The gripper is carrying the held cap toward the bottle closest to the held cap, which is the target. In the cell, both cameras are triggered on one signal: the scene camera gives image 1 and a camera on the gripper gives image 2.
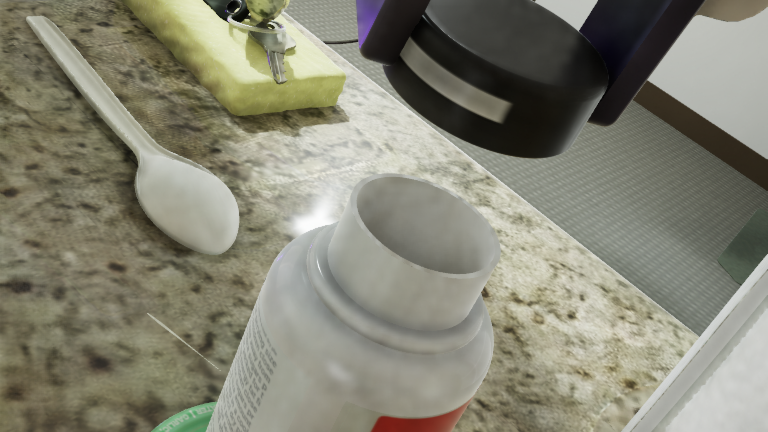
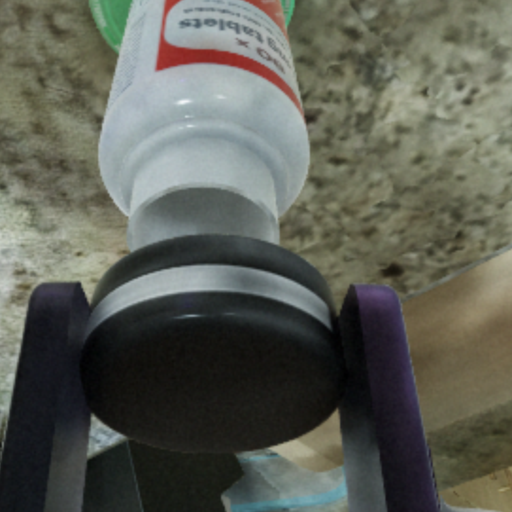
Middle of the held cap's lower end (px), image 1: (479, 93)
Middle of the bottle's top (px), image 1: (427, 222)
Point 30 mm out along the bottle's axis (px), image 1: (492, 93)
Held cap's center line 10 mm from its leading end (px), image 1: (501, 49)
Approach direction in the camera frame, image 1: [-0.36, 0.76, 0.54]
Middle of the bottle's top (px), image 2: (203, 239)
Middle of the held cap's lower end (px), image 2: (213, 311)
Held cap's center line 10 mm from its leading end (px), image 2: (212, 369)
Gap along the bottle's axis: 24.7 mm
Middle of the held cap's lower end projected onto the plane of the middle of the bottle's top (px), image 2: (212, 205)
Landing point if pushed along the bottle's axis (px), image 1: (428, 195)
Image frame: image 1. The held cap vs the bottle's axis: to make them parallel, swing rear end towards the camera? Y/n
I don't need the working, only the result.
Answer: No
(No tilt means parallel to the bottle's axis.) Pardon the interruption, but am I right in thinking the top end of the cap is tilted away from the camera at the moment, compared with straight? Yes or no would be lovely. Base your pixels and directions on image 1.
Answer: No
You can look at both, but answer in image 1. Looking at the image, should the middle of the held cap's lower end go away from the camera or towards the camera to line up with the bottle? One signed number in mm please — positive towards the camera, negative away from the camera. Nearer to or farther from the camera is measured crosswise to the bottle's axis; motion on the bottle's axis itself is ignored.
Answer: 9.8
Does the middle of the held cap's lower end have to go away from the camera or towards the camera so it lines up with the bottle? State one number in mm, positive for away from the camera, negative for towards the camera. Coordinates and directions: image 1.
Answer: -9.8
